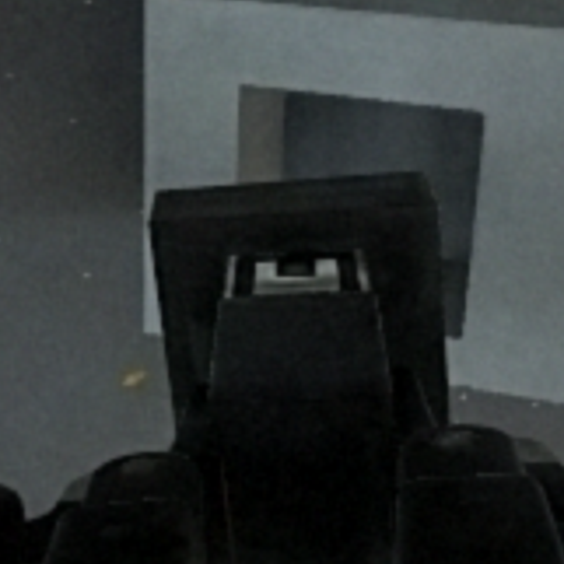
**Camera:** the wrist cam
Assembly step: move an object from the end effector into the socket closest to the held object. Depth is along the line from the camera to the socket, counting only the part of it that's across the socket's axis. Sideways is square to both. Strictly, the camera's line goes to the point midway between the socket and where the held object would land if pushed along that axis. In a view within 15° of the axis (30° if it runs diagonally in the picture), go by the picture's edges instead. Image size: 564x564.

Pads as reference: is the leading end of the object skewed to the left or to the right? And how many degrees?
right, 1 degree
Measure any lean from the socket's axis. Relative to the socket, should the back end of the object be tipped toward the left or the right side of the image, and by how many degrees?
Toward the left side, 12 degrees
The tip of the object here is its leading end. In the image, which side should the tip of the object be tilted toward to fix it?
Right
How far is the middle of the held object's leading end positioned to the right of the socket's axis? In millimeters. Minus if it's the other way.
0
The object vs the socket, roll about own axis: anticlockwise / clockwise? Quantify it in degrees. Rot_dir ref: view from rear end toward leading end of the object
anticlockwise, 8 degrees
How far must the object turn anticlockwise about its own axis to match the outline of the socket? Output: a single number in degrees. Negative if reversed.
-8
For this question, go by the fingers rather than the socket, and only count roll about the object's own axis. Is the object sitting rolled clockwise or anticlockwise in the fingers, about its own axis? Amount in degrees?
clockwise, 1 degree
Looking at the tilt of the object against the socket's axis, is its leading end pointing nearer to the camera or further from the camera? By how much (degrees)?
further, 7 degrees
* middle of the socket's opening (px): (352, 213)
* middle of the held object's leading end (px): (302, 302)
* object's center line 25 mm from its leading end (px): (303, 377)
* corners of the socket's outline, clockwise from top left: (239, 83), (491, 111), (461, 339), (230, 302)
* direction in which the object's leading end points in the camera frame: [0.09, -0.43, 0.90]
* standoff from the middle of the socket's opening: 40 mm
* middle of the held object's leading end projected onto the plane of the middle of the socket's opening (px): (354, 212)
